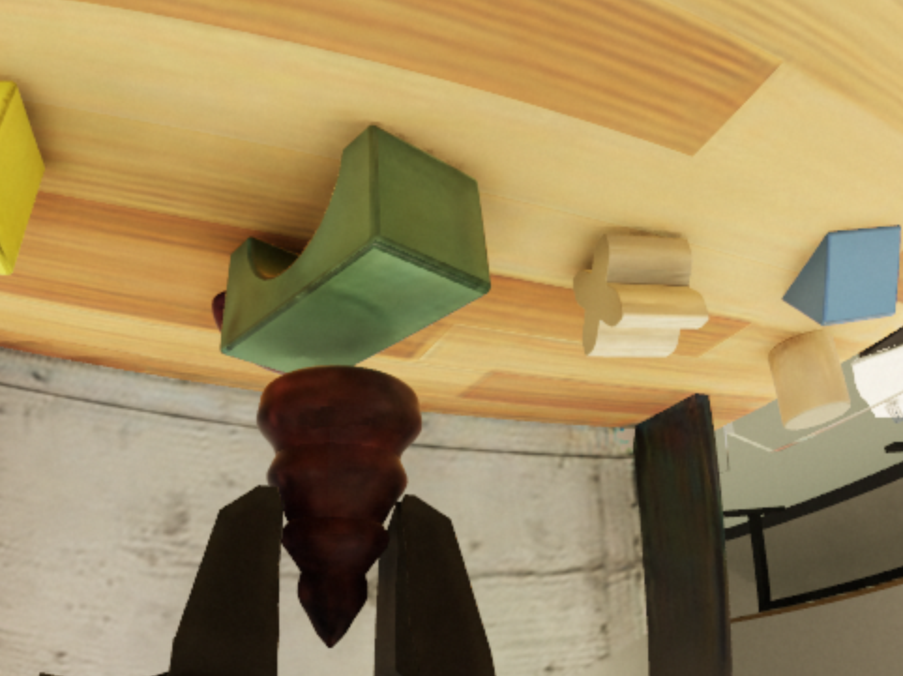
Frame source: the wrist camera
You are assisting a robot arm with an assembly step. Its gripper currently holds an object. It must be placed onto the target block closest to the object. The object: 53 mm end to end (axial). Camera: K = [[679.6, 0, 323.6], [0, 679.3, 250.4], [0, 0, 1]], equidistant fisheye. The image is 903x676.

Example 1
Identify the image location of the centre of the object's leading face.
[340, 388]
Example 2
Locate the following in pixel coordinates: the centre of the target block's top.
[342, 328]
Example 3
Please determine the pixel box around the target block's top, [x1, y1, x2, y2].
[216, 241, 495, 385]
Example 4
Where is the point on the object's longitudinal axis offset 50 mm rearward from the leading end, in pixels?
[330, 634]
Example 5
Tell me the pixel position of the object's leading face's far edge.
[339, 411]
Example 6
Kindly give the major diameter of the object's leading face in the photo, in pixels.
146 px
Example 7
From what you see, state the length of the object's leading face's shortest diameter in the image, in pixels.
52 px
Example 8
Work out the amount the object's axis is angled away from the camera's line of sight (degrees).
69.2°
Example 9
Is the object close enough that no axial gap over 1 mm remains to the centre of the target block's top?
No
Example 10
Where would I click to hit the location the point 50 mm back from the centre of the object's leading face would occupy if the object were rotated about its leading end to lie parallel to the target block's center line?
[333, 634]
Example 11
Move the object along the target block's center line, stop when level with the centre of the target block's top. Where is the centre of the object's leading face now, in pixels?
[341, 332]
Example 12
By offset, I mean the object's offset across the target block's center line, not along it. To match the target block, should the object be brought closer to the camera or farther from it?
Closer
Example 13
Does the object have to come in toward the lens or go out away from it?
in
